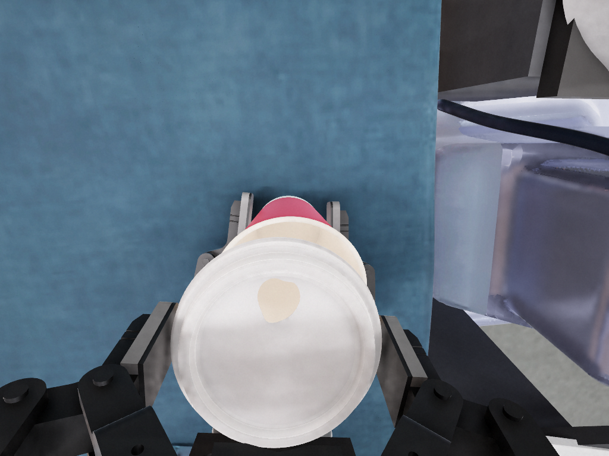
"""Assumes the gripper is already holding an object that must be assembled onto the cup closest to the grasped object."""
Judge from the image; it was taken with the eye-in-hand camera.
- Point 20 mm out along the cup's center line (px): (290, 313)
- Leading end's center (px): (278, 339)
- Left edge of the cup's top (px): (211, 292)
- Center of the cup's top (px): (290, 292)
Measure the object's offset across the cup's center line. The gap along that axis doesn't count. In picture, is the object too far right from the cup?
No
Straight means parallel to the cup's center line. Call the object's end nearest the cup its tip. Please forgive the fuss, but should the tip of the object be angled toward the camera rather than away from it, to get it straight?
Yes
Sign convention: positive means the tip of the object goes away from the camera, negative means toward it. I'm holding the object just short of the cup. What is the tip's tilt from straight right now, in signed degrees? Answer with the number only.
12
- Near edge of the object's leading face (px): (278, 236)
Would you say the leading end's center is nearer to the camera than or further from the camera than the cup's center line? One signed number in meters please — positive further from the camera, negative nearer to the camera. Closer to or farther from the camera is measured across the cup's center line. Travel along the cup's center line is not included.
0.0003
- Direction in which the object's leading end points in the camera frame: [-0.08, -0.09, 0.99]
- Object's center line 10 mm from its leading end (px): (278, 350)
